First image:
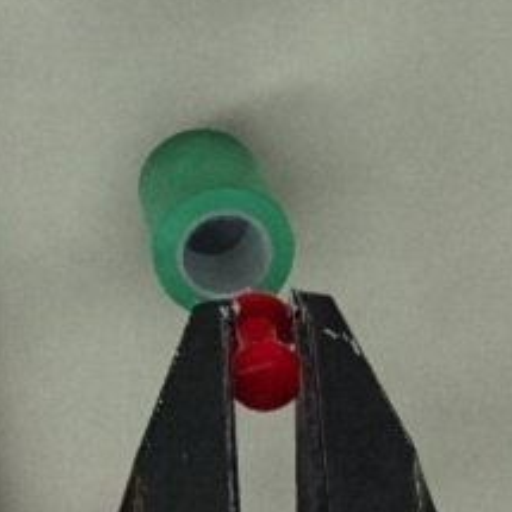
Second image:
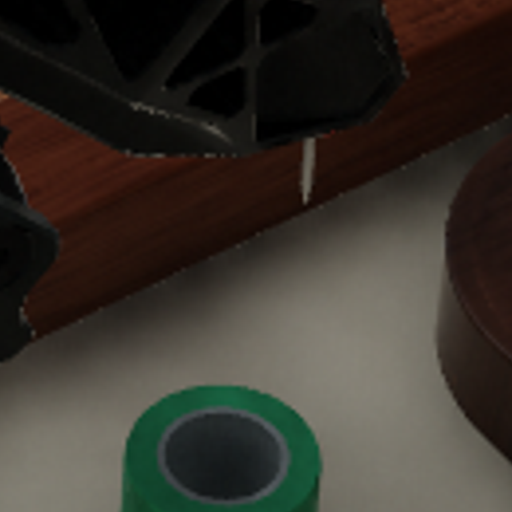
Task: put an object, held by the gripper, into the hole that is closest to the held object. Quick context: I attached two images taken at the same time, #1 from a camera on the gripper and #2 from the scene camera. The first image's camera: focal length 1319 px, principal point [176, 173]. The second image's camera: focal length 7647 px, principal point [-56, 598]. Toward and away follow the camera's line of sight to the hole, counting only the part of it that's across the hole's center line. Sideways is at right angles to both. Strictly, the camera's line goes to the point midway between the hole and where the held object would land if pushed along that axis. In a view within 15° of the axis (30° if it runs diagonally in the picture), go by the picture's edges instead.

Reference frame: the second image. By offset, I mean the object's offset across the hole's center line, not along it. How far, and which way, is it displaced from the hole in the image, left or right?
5.5 mm right
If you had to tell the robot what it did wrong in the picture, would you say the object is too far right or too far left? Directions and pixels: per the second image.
I'd say it's too far right.
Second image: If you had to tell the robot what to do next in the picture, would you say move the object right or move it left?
I'd say move it left.
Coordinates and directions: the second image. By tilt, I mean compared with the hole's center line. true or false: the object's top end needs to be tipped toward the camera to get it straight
true
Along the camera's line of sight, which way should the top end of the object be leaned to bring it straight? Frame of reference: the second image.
Toward the camera
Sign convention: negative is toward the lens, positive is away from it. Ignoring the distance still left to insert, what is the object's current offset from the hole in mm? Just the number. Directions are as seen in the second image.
5.6
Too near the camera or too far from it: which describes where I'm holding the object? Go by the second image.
Too far from it.
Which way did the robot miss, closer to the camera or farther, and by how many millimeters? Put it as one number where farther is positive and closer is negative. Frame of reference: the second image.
+5.6 mm
